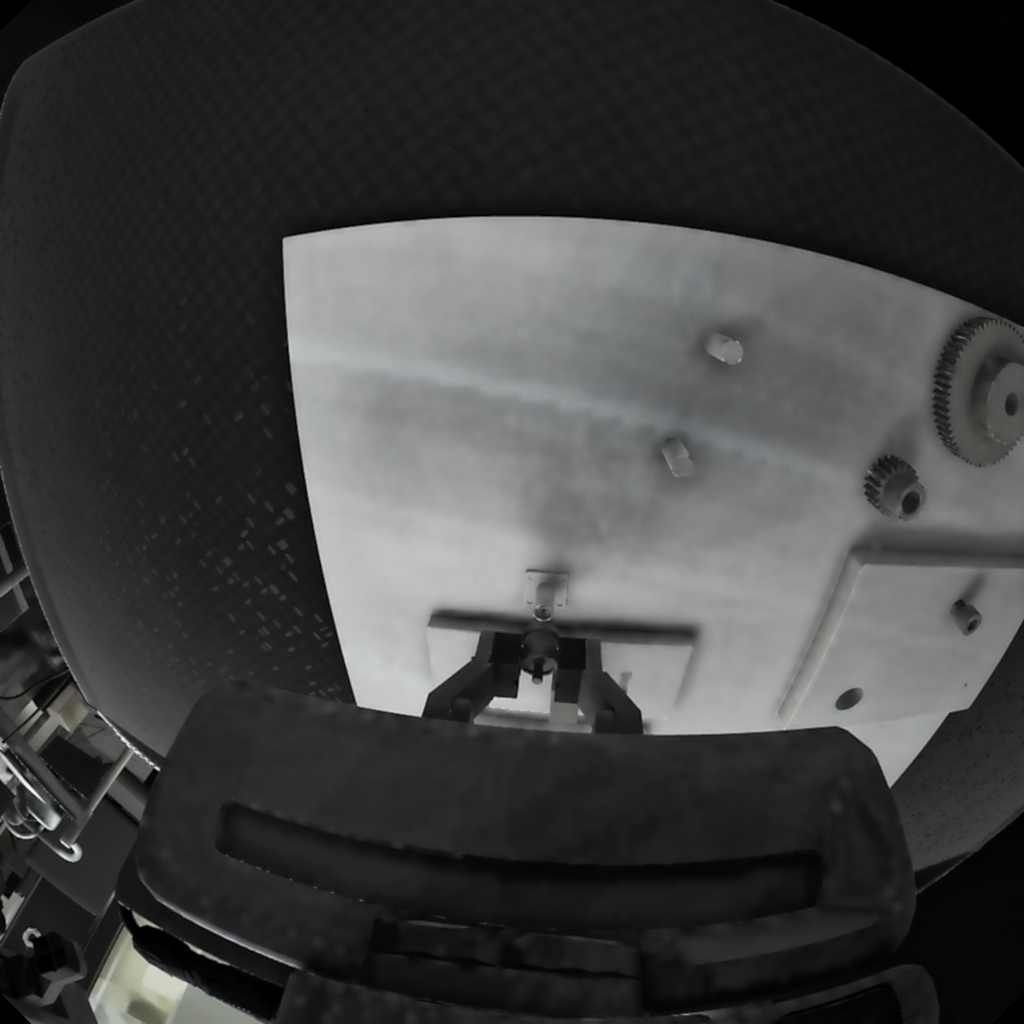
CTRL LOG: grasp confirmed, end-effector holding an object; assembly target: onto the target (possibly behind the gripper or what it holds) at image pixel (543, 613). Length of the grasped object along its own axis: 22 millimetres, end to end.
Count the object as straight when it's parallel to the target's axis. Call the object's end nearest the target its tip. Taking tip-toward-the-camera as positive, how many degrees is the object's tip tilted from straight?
7 degrees
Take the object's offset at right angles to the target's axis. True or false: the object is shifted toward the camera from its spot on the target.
False
